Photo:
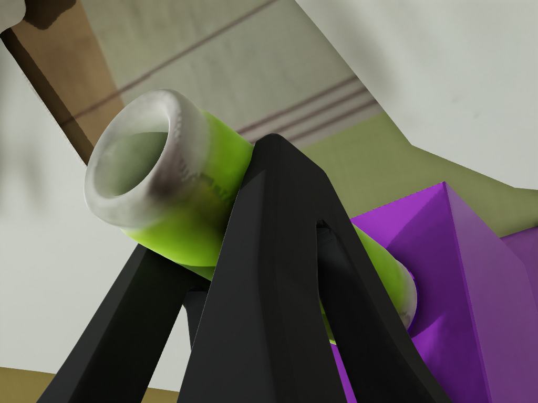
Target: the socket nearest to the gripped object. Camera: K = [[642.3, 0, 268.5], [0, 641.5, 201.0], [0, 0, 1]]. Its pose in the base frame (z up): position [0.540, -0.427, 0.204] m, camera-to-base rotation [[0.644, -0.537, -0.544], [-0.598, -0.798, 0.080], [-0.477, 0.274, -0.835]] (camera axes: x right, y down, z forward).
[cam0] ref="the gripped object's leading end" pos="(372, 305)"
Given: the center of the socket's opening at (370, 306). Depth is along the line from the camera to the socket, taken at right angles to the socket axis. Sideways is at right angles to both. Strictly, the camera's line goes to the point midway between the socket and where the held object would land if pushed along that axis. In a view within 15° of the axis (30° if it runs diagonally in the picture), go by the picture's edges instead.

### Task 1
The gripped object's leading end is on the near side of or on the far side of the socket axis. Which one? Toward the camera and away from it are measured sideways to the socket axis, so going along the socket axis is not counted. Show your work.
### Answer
Leading end at (372, 305), socket at (370, 306)
Gap along the axis ≈ 2.9 mm
Pushed straight in, it lands at (380, 310)
Its miss has a component of 10.3 px to the near side
Scale that way ≈ 4.05 px/mm
Offset = 10.3 / 4.05 = 2.5 mm
Answer: near side

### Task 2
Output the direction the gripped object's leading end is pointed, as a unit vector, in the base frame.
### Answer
[-0.20, -0.66, -0.73]

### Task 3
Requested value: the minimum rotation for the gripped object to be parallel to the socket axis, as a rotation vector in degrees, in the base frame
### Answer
[0, 0, 0]

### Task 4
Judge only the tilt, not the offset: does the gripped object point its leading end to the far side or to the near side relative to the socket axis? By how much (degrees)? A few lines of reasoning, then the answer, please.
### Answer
Leading end at (372, 305)
50 mm back along its center line: (205, 198)
If it were straight, that would be at (205, 200)
The difference has a component of 1.1 px to the far side
At about 4.01 px/mm, that's 1.1 / 4.01 = 0.3 mm
Its back end leans asin(0.3 / 50) = 0° that way
Answer: 0 degrees

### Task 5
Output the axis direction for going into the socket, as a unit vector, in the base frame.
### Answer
[-0.20, -0.65, -0.73]
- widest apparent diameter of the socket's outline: 107 px
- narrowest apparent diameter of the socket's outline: 88 px
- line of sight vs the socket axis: 36 degrees
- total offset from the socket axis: 2.6 mm
